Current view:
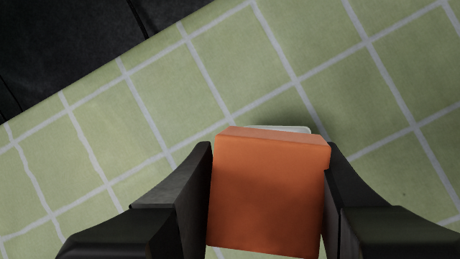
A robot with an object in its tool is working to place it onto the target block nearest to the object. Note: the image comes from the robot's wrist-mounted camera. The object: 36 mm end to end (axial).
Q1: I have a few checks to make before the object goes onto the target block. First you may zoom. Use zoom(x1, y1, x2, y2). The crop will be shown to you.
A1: zoom(200, 69, 390, 259)
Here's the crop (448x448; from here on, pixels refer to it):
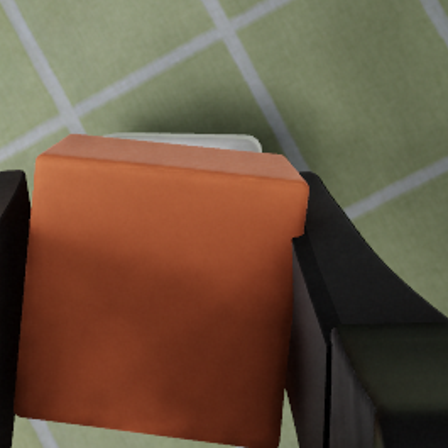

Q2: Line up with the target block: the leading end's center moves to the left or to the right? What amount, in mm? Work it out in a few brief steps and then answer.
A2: Leading end at (165, 251), target block at (170, 222)
Gap along the axis ≈ 32.6 mm
Pushed straight on, it lands at (180, 226)
Its miss has a component of 10.4 px to the right
Scale that way ≈ 5.19 px/mm
Offset = 10.4 / 5.19 = 2.0 mm
=> 2.0 mm left

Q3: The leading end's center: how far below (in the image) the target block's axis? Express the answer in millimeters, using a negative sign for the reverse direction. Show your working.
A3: Leading end at (165, 251), target block at (170, 222)
Gap along the axis ≈ 32.6 mm
Pushed straight on, it lands at (180, 226)
Its miss has a component of 4.2 px toward the bottom of the picture
Scale that way ≈ 5.17 px/mm
Offset = 4.2 / 5.17 = 0.8 mm
=> 0.8

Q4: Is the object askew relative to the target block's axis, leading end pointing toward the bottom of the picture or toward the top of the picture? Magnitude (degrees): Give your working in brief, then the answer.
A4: Leading end at (165, 251)
30 mm back along its center line: (159, 293)
If it were straight, that would be at (144, 283)
The difference has a component of 9.8 px toward the bottom of the picture
At about 7.46 px/mm, that's 9.8 / 7.46 = 1.3 mm
Its back end leans asin(1.3 / 30) = 2° that way, so its leading end points toward the top of the picture
=> 2° up

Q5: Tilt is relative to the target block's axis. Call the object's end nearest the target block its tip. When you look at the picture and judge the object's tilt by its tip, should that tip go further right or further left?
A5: The tip should go further right.

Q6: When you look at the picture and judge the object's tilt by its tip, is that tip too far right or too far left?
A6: The tip is too far left.

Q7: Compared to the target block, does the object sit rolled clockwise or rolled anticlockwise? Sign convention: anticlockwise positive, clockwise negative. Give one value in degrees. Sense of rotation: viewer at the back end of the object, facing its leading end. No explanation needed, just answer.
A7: -5
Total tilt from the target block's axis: 5°
